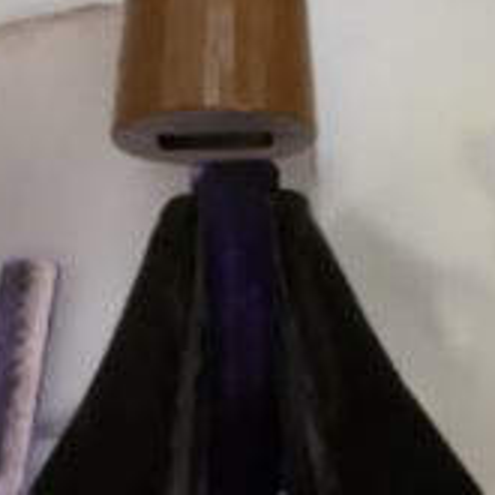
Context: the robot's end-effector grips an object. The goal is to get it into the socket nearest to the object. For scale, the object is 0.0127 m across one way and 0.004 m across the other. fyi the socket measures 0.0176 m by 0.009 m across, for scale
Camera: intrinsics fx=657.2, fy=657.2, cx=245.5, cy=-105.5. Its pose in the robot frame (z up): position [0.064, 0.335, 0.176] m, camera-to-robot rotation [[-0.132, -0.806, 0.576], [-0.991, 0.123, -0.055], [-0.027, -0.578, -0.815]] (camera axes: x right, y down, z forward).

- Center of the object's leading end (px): [234, 159]
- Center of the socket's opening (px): [215, 141]
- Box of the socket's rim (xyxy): [154, 132, 274, 150]
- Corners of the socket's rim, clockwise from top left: [154, 134], [274, 132], [271, 148], [160, 150]
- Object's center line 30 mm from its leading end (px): [242, 408]
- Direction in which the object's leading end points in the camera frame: [-0.04, -0.94, 0.34]
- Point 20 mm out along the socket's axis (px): [214, 294]
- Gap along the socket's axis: 3.6 mm
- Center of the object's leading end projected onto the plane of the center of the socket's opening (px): [233, 134]
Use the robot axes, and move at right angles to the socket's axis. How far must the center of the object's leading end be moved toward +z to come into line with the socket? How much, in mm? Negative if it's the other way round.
-3.6
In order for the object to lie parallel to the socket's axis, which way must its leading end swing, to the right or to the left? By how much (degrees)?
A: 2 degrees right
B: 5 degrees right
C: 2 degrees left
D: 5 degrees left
A
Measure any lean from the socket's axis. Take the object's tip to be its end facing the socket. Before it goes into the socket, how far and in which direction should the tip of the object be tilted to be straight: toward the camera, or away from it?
16° away from the camera
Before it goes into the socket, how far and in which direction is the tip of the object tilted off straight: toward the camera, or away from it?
16° toward the camera
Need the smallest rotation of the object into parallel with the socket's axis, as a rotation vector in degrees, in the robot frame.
[2, 16, -1]
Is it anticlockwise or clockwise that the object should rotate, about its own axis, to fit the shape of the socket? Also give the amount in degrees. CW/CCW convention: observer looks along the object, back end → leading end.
Anticlockwise, 7 degrees
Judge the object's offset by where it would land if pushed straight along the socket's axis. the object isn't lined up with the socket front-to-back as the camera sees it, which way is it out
forward, toward the camera
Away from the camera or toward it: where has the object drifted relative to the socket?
Toward it
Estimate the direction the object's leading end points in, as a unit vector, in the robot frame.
[0.96, -0.09, 0.27]
